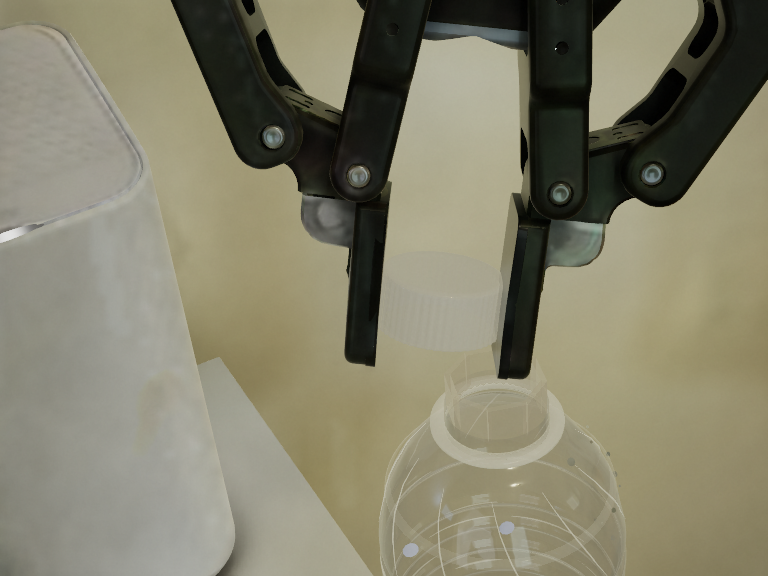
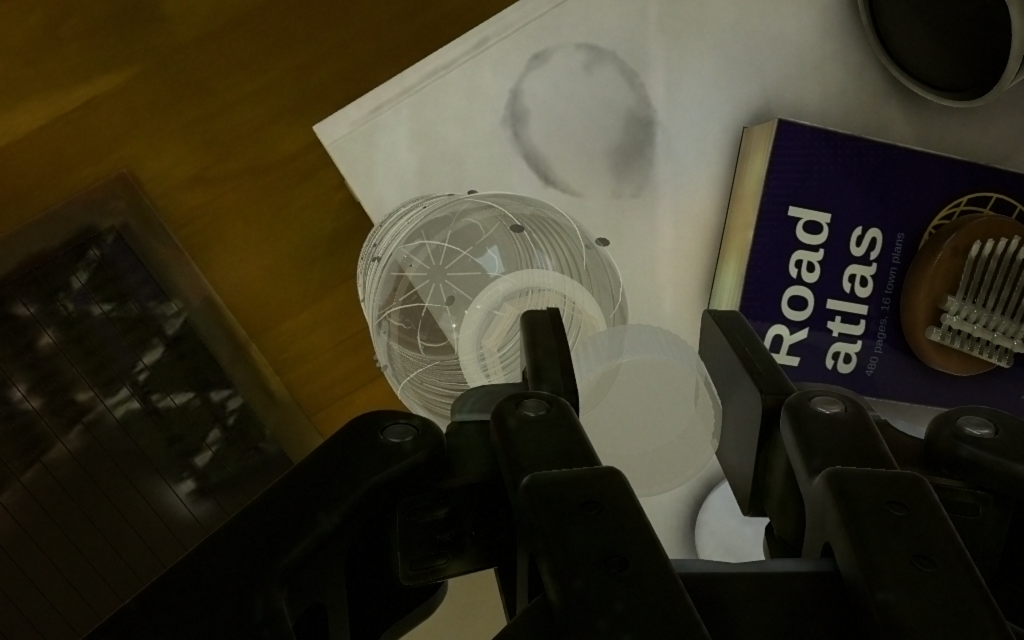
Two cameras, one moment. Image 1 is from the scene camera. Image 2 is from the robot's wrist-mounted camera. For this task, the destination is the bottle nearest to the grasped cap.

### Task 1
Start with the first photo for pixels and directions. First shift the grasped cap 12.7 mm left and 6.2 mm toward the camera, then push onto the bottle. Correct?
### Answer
Not yet. That move goes the wrong way. Swing the grasped cap's tail end 10° left and 14° toward the camera, pivoting on its leading end. Shift the grasped cap 12.7 mm right and 6.2 mm toward the camera. Then push it straight on.
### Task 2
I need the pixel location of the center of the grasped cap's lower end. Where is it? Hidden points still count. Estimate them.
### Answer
(437, 325)
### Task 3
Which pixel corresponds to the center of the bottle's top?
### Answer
(495, 377)
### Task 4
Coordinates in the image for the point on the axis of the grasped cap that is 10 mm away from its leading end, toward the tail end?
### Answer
(442, 285)
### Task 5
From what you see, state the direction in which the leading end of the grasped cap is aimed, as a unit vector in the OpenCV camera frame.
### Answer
[-0.10, 0.93, 0.37]
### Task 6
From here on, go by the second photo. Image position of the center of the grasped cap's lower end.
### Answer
(630, 394)
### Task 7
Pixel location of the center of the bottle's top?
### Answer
(549, 356)
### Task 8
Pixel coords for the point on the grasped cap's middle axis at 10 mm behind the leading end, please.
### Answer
(639, 420)
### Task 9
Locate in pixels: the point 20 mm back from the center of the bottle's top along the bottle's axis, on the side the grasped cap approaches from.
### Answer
(576, 376)
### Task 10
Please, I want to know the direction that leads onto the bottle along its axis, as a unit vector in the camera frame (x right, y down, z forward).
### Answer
[-0.20, -0.14, 0.97]
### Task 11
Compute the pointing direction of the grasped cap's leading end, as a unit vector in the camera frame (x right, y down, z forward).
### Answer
[-0.02, -0.38, 0.92]
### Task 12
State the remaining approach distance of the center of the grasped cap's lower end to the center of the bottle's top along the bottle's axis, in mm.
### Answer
11.4 mm
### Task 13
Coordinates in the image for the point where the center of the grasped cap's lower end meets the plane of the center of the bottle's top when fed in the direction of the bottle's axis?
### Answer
(612, 382)
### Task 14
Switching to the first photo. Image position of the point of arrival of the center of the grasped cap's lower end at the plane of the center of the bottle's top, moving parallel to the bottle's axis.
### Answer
(439, 363)
